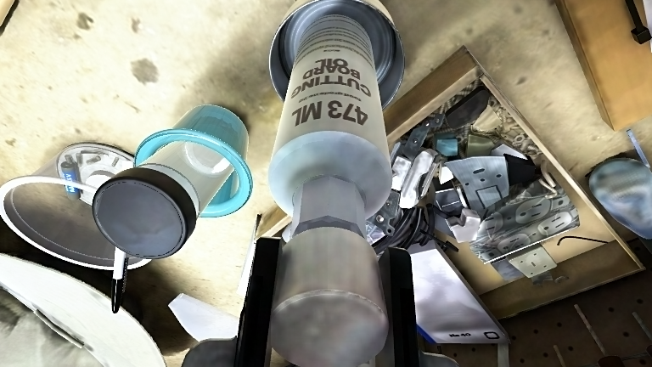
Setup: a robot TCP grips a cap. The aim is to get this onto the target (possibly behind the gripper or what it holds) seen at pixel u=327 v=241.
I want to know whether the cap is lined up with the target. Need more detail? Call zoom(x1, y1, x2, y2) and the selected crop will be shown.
zoom(250, 167, 450, 367)
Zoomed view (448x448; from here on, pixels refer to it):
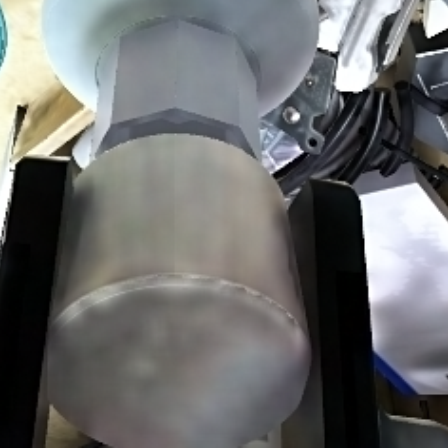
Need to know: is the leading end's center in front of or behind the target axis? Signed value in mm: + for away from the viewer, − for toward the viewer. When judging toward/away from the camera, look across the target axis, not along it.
-1.6
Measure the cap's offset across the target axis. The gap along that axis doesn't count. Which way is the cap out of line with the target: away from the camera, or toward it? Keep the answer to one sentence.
It is out of line toward the camera.
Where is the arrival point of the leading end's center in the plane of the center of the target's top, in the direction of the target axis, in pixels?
[177, 160]
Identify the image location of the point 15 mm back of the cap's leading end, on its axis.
[175, 305]
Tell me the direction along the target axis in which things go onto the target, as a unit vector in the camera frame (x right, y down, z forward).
[0.03, -0.67, 0.74]
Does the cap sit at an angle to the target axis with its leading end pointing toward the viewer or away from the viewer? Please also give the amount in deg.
Away, 12°
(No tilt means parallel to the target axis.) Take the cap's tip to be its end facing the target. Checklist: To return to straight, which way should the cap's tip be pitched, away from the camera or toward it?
The tip should be pitched 12° toward the camera.
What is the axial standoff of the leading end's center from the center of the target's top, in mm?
11.2 mm
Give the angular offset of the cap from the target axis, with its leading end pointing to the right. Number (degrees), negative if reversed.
-1
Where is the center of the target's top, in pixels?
[174, 166]
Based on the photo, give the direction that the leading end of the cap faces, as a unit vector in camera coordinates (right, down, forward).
[0.01, -0.51, 0.86]
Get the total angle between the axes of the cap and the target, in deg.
12°
